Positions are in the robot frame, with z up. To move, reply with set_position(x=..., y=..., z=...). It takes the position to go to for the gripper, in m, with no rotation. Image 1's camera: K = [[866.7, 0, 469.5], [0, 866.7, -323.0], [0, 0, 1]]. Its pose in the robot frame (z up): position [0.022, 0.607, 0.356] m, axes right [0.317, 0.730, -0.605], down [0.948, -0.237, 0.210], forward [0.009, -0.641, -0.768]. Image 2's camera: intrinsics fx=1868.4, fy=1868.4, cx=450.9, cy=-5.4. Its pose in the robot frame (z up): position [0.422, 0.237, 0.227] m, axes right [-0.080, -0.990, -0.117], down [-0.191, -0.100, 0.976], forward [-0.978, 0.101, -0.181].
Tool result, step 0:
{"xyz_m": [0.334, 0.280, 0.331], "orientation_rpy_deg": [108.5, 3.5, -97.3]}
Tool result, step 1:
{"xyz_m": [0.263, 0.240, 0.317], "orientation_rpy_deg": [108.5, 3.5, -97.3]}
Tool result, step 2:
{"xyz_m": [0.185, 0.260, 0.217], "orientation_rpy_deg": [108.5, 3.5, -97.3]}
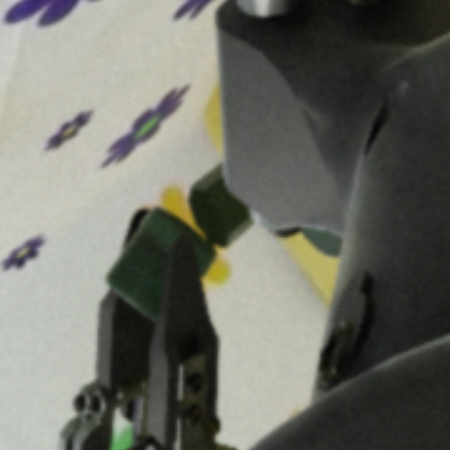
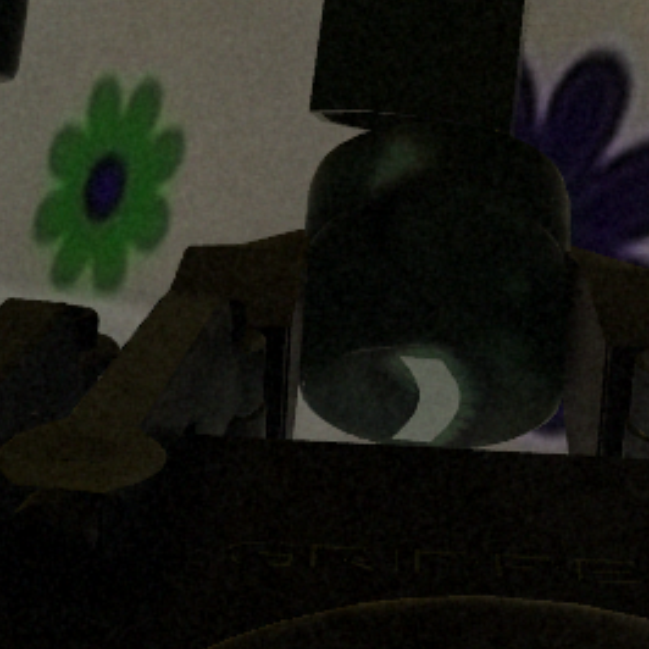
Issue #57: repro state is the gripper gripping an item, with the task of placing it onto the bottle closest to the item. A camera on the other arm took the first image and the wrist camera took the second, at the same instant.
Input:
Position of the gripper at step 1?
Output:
[0.263, 0.240, 0.317]

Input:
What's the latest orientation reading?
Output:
[108.5, 3.5, -97.3]
